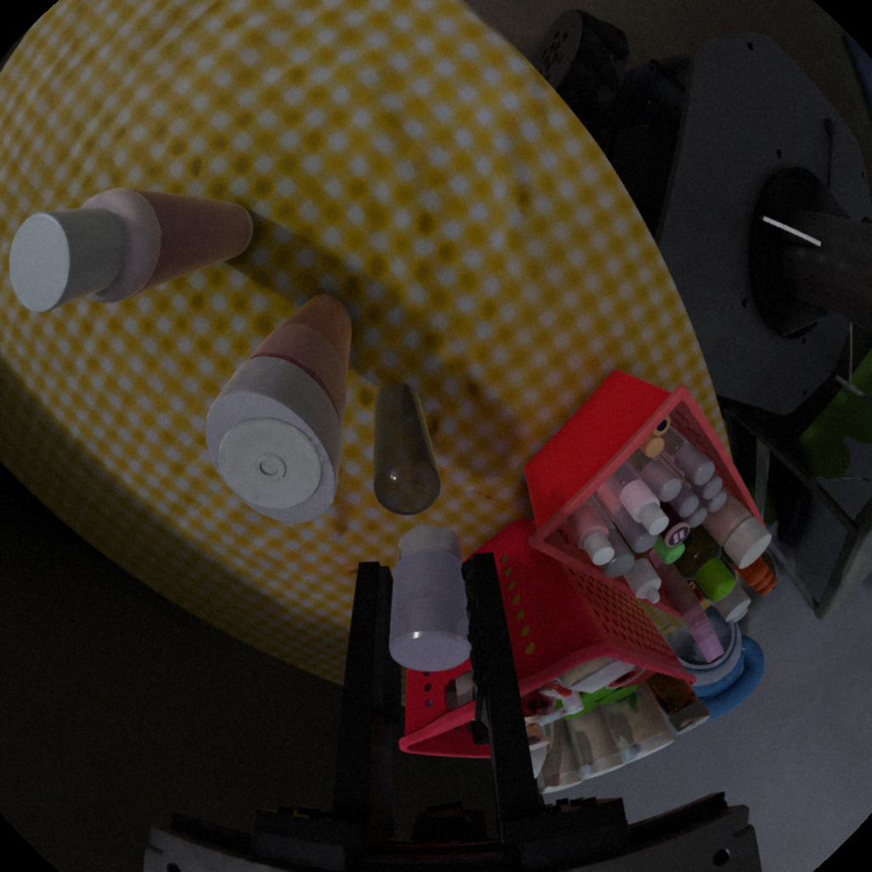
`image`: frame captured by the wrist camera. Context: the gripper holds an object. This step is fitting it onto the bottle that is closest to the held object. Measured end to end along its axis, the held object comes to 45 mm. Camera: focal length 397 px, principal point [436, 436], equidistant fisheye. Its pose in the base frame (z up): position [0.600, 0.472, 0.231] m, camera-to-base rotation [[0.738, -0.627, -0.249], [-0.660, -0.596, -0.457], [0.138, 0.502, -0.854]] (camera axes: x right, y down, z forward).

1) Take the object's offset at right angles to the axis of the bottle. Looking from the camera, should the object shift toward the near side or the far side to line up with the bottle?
Far side
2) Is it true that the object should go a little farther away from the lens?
Yes
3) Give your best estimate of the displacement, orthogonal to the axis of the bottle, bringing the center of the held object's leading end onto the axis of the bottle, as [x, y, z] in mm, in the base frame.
[-5.2, 1.8, 0.0]
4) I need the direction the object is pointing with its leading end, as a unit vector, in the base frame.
[0.08, -0.10, -0.99]
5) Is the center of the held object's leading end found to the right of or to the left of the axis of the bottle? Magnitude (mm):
5 mm right
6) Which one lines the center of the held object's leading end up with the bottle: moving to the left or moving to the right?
Left
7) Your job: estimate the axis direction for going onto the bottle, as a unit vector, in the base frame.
[0.00, 0.00, -1.00]
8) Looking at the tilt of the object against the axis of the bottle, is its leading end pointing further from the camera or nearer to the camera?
Further
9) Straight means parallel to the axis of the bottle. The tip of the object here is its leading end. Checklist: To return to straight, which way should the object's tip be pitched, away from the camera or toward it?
The tip should be pitched 2° toward the camera.
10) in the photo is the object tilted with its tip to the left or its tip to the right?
right
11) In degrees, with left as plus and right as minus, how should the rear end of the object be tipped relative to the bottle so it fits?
-7°
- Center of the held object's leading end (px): [430, 548]
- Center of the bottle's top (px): [409, 499]
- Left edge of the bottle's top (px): [388, 502]
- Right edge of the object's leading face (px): [461, 545]
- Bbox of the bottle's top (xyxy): [388, 482, 429, 514]
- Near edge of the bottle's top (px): [406, 482]
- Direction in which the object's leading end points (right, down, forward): [-0.01, -0.49, 0.87]
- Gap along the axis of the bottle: 32 mm
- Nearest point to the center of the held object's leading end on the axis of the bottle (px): [416, 553]
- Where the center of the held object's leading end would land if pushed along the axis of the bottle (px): [420, 494]
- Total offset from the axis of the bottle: 6 mm
